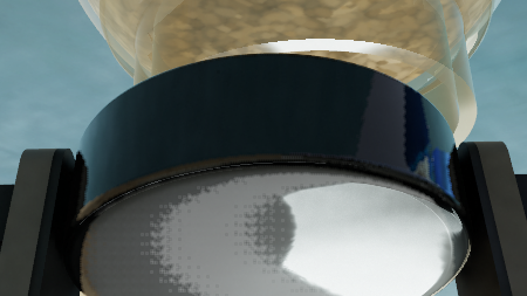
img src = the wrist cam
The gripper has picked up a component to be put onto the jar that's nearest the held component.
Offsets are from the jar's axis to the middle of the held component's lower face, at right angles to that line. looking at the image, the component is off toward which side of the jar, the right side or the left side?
the left side
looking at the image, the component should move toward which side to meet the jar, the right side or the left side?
the right side
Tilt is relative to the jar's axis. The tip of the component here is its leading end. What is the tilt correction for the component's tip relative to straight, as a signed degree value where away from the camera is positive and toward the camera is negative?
-9°
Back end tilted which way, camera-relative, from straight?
Toward the camera.
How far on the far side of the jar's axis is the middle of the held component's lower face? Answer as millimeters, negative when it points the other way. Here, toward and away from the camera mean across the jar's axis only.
2
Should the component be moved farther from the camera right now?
No
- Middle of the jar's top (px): x=305, y=134
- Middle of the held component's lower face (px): x=269, y=175
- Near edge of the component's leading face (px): x=258, y=50
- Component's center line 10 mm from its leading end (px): x=270, y=224
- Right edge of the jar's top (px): x=475, y=126
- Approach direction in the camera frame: [-0.06, -0.90, 0.44]
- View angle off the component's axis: 57°
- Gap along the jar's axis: 7 mm
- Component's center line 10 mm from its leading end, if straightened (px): x=271, y=228
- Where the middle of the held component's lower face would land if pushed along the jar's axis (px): x=268, y=141
